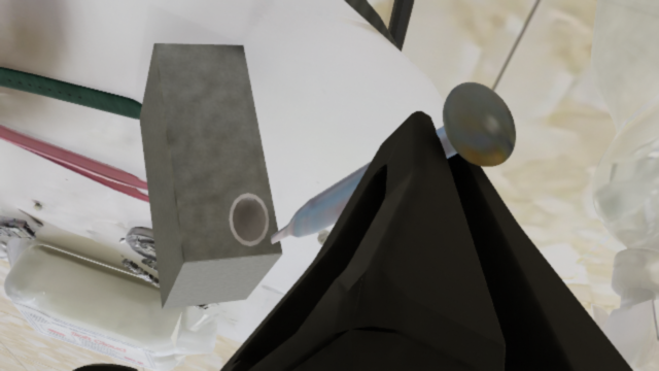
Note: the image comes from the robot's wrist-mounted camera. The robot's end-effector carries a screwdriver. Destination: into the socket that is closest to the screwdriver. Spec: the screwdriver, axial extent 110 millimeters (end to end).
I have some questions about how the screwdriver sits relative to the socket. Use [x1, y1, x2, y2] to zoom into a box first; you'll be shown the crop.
[190, 180, 350, 340]
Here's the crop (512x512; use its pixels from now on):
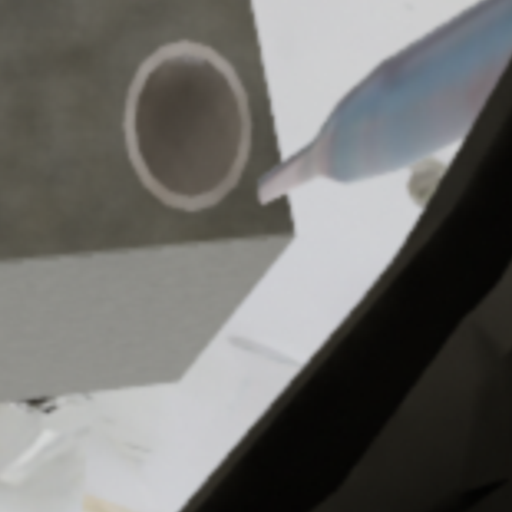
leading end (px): (262, 190)
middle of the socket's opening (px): (188, 124)
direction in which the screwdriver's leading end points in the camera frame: [-0.43, 0.26, 0.86]
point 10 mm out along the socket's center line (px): (211, 86)
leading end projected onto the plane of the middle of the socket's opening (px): (256, 198)

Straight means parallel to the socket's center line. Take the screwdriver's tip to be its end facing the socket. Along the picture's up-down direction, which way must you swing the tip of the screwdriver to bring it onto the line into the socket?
Downward

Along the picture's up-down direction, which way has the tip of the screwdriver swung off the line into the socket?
Upward

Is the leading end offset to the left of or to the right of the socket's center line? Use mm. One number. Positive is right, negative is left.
7.3

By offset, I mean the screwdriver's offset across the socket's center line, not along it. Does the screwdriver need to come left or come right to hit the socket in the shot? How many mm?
Left, 7.3 mm

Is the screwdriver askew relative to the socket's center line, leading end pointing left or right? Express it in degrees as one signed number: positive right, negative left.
-7

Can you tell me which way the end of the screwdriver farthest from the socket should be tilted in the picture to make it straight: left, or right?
Left

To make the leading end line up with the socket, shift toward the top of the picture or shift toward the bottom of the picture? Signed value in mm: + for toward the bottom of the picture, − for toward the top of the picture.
-7.1
